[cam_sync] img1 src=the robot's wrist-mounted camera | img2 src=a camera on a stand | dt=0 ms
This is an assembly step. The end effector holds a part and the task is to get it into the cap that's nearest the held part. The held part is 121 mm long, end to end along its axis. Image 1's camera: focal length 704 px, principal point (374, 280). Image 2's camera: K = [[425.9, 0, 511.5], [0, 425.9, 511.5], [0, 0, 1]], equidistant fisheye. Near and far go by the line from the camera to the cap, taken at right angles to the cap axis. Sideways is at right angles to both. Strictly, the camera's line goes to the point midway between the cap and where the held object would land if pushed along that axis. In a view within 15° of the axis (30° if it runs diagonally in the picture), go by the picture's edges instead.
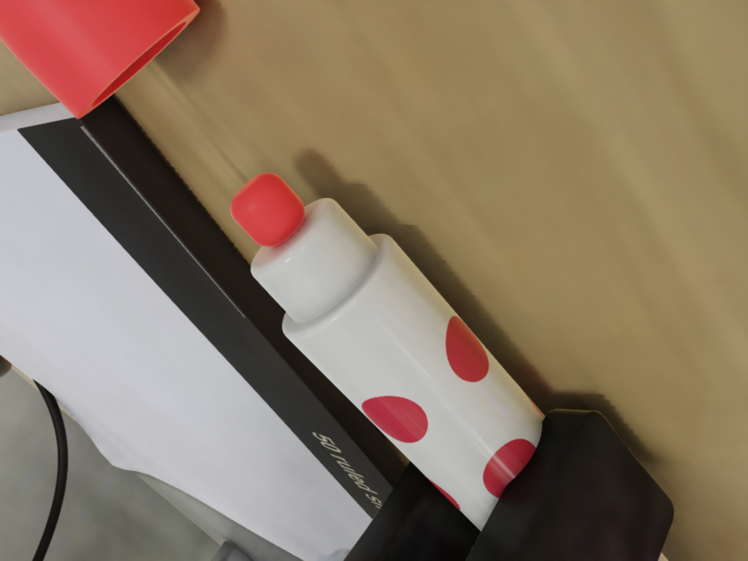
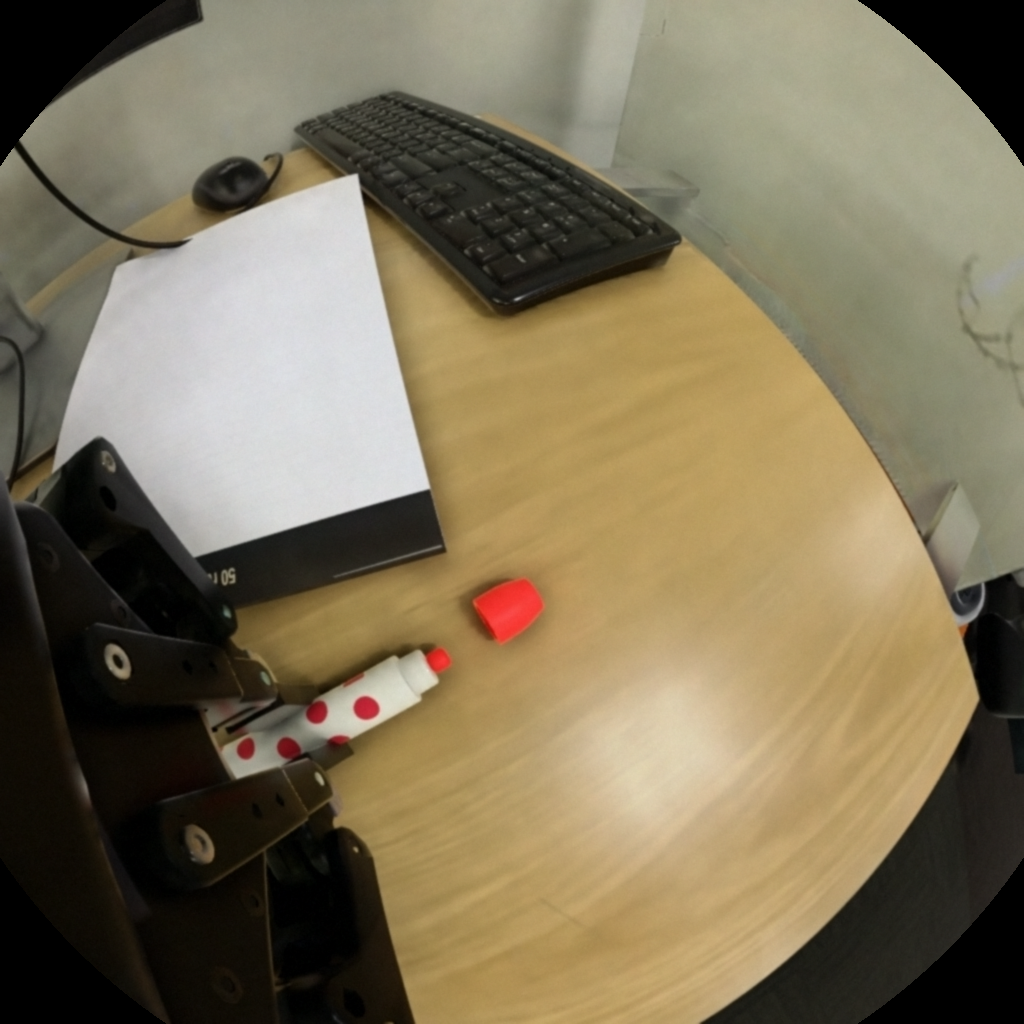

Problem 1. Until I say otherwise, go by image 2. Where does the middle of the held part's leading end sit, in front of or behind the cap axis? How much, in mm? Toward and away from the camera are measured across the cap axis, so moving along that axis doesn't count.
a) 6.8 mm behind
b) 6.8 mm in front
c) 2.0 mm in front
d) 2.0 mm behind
c
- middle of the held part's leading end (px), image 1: (246, 186)
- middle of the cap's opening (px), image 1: (139, 64)
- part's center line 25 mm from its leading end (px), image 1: (387, 338)
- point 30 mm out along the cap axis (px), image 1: (324, 264)
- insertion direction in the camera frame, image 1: [-0.63, -0.70, -0.35]
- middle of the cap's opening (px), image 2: (486, 622)
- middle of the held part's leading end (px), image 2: (447, 654)
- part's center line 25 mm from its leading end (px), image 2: (382, 692)
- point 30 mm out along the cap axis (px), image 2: (408, 668)
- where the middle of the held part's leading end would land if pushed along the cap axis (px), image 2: (491, 628)
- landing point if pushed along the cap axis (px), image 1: (134, 65)
